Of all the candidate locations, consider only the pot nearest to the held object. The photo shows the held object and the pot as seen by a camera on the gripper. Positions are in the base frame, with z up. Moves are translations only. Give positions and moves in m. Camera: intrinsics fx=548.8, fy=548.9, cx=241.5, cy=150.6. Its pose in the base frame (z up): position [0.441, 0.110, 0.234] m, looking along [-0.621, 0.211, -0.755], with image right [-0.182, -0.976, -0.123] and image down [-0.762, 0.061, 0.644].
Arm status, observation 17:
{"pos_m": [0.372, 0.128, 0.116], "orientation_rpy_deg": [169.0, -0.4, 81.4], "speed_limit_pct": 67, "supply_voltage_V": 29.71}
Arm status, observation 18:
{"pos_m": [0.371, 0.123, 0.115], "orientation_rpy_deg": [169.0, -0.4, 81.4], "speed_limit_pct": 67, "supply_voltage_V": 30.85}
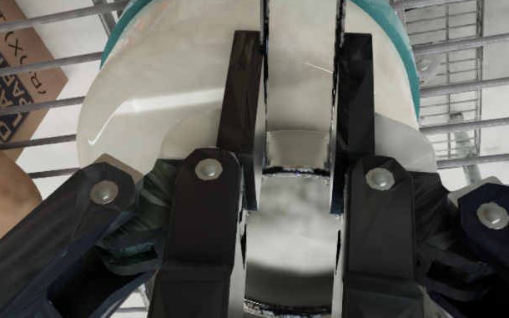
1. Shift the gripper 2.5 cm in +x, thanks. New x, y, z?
[0.396, 0.123, 0.115]
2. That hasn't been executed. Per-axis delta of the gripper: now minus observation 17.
[-0.001, -0.005, -0.001]
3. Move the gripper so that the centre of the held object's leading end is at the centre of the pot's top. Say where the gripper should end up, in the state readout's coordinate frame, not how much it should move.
[0.388, 0.140, 0.111]
